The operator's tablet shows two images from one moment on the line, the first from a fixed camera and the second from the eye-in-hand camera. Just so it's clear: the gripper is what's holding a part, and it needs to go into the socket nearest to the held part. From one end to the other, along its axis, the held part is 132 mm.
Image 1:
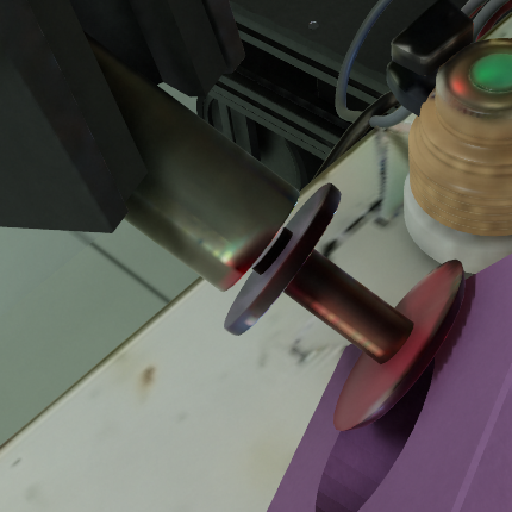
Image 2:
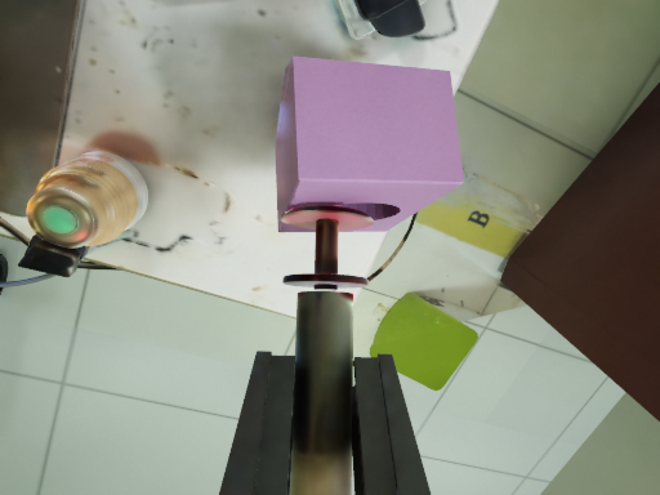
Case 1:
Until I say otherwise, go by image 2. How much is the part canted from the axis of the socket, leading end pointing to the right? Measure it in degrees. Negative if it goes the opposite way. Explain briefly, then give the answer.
Leading end at [327, 215]
50 mm back along its center line: [323, 358]
If it were straight, that would be at [335, 357]
The difference has a component of 11.8 px to the left
At about 2.95 px/mm, that's 11.8 / 2.95 = 4.0 mm
Its rear end leans asin(4.0 / 50) = 5° that way, so its leading end points to the right
So: 5
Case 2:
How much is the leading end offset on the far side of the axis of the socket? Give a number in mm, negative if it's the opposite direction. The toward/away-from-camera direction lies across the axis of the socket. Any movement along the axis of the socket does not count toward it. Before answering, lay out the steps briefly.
Image 2: leading end at [327, 215], socket at [355, 213]
Image 1: leading end at [408, 352], socket at [373, 431]
Let g be the gap along the axis, d the offset away from image 2's camera, and s the offset to the right in image 2
s ≈ -10.4 mm
In image 2 it looks -0.2 mm out along the axis: 0.97 g + 0.25 d + 0.01 s = -0.2
In image 1 it looks -13.2 mm across the axis (down is positive): 0.63 d + 0.77 s = -13.2
Solving: g = 2.0 mm, d = -8.2 mm
So: -8.2
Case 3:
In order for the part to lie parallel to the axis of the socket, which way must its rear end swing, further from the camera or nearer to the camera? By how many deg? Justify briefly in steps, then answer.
If it were straight, the part would be seen about 75° from end-on
It's seen about 74° from end-on
Its rear end leans 75 - 74 = 1° nearer to the camera, so its leading end points further from the camera
So: Further, 1°
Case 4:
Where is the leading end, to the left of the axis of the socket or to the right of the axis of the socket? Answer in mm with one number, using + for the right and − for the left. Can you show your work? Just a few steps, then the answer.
Leading end at [327, 215], socket at [355, 213]
Gap along the axis ≈ 2.0 mm
Pushed straight in, it lands at [327, 209]
Its miss has a component of 27.7 px to the left
Scale that way ≈ 2.68 px/mm
Offset = 27.7 / 2.68 = 10.3 mm
So: -10.3
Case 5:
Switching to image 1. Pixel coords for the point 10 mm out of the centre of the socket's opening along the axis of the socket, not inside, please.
[318, 397]
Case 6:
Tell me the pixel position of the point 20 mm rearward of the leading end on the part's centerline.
[304, 274]
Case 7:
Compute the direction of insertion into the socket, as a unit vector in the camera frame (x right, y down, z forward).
[0.85, 0.53, 0.01]
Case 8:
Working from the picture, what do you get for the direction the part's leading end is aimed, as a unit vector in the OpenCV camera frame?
[0.80, 0.60, -0.02]
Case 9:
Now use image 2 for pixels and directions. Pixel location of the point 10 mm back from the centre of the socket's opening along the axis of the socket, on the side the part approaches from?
[357, 239]
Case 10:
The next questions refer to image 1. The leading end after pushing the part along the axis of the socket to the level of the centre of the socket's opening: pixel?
[419, 359]
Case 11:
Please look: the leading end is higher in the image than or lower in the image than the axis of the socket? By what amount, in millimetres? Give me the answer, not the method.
Higher, 13.2 mm
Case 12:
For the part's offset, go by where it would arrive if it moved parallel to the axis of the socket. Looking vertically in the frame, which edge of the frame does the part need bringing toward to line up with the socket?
The bottom edge
